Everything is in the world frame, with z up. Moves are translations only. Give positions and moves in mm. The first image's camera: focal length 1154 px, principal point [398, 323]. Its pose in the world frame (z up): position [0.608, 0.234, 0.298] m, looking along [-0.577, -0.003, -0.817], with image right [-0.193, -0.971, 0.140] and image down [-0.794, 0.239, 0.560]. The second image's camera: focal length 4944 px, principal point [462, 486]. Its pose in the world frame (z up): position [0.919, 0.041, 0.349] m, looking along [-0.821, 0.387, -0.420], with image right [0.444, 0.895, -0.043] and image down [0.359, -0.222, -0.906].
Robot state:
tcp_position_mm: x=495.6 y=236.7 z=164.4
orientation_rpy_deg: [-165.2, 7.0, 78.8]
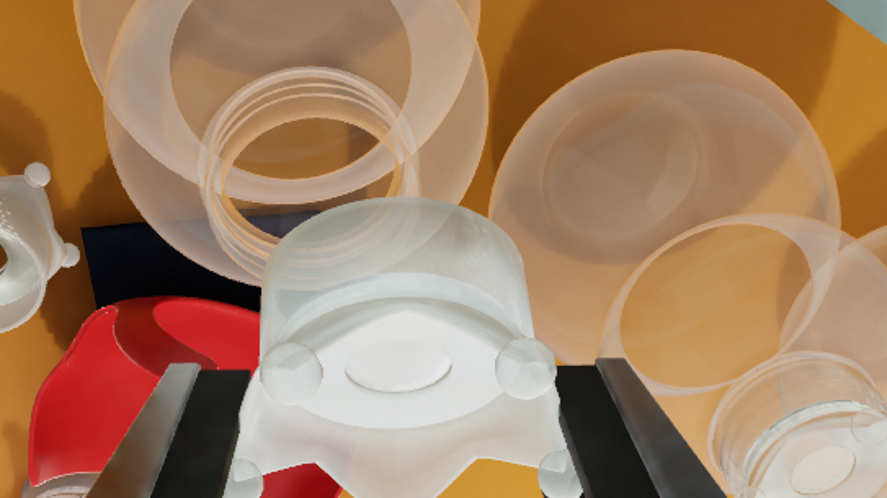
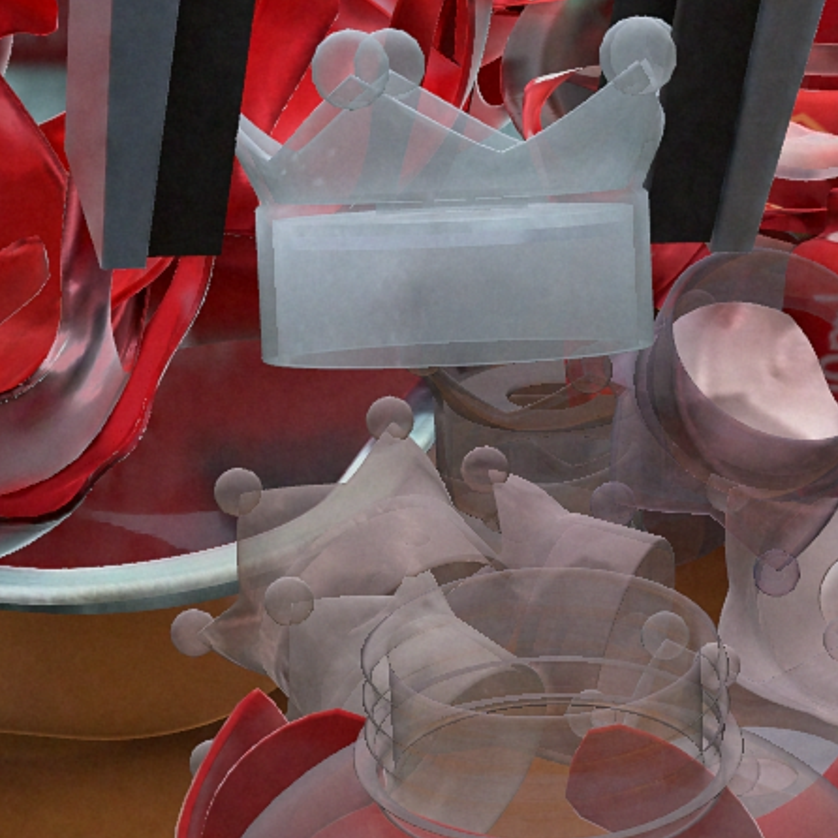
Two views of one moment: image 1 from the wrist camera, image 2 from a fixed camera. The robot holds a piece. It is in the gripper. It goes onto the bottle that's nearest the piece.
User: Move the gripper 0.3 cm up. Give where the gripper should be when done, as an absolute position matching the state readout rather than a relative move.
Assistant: x=495.6 y=236.7 z=167.4
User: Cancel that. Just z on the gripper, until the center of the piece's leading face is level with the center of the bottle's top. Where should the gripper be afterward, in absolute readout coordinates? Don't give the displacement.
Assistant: x=495.6 y=236.7 z=128.9
